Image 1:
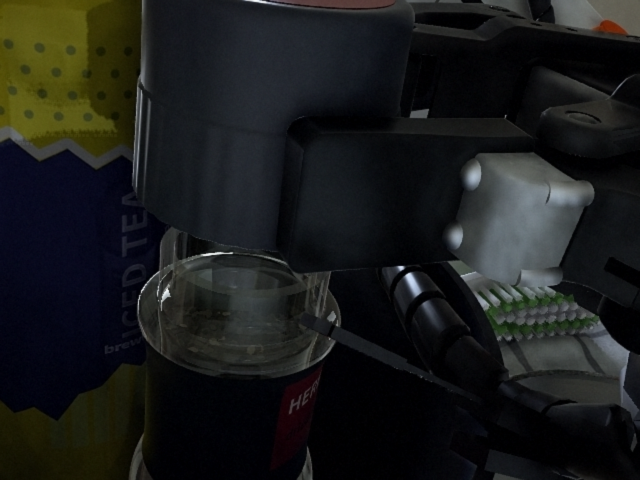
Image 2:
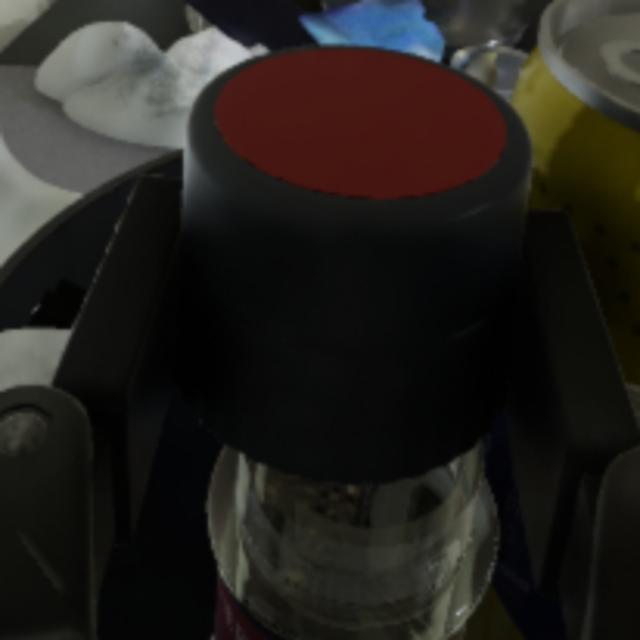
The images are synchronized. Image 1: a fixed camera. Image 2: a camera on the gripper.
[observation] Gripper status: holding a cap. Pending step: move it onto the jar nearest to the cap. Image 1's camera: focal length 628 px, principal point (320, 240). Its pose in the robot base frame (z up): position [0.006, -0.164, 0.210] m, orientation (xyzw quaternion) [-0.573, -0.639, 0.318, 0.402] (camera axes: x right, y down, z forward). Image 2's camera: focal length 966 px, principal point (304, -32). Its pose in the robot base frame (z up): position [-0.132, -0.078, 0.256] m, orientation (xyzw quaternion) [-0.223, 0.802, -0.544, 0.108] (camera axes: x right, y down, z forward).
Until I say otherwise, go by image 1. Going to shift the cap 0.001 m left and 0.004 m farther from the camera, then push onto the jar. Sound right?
Yes. It's already straight, so go ahead.
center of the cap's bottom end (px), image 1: (263, 186)
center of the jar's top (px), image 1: (248, 248)
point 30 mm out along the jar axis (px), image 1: (265, 97)
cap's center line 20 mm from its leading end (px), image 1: (274, 74)
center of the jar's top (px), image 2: (361, 432)
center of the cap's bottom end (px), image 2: (339, 341)
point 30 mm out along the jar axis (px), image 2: (384, 254)
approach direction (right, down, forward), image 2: [-0.07, 0.92, 0.38]
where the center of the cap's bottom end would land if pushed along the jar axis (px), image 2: (330, 427)
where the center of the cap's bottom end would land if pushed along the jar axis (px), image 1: (254, 260)
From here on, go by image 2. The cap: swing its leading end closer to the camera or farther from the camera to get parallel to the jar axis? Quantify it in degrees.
1.2 degrees farther
